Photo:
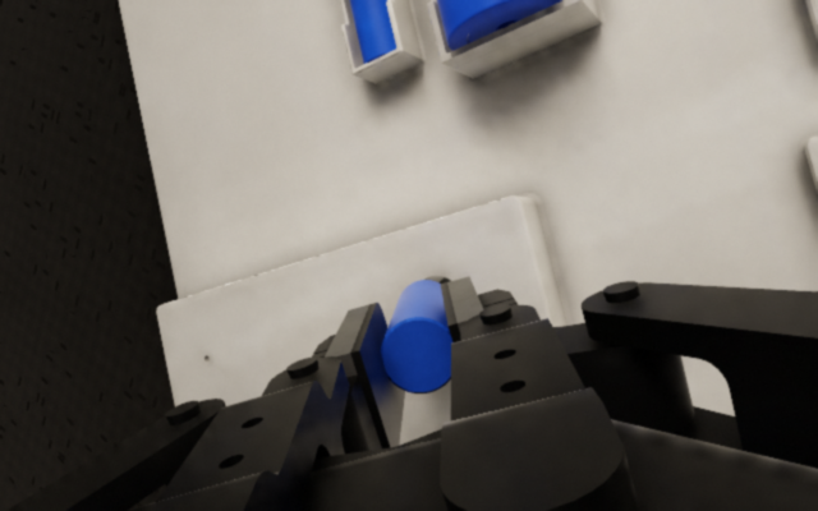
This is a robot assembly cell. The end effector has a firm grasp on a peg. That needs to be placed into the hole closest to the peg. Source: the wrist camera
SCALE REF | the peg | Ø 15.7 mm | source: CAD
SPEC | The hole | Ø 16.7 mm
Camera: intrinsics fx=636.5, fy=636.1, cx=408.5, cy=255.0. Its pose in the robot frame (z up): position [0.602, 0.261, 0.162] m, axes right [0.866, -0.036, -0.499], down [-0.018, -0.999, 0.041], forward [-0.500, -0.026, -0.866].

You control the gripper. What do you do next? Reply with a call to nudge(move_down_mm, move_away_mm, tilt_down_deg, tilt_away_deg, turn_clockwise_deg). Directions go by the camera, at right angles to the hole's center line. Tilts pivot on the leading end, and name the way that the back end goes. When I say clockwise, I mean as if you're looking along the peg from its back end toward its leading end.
nudge(0.3, -0.2, -11, 25, 0)

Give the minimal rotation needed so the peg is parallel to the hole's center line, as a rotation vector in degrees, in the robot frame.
[-5, -27, 0]

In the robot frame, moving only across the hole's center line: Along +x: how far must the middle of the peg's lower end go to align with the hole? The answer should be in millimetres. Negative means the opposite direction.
0.2

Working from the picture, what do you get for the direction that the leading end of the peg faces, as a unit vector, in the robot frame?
[-0.45, 0.09, -0.89]

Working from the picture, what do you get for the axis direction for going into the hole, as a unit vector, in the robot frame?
[0.00, 0.00, -1.00]
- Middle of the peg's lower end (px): (425, 307)
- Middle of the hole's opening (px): (437, 306)
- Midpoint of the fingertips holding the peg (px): (422, 344)
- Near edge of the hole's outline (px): (463, 299)
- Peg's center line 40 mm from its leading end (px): (421, 344)
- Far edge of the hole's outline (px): (412, 311)
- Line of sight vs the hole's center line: 28 deg
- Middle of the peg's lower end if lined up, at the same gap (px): (426, 308)
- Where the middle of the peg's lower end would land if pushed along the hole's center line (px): (436, 305)
